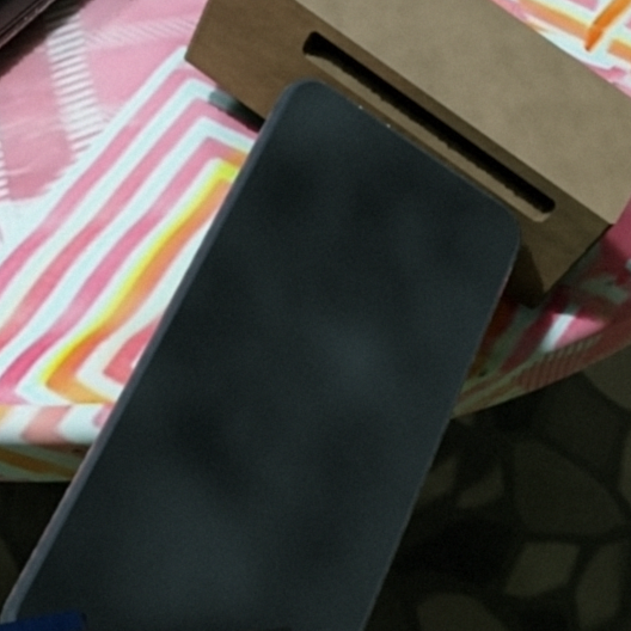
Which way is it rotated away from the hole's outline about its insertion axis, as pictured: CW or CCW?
CW
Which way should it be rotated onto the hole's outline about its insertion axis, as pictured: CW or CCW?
CCW
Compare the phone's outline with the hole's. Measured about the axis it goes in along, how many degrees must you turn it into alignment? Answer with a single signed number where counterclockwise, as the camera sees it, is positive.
+11 degrees
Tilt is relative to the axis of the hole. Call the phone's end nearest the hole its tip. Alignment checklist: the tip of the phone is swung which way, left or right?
left
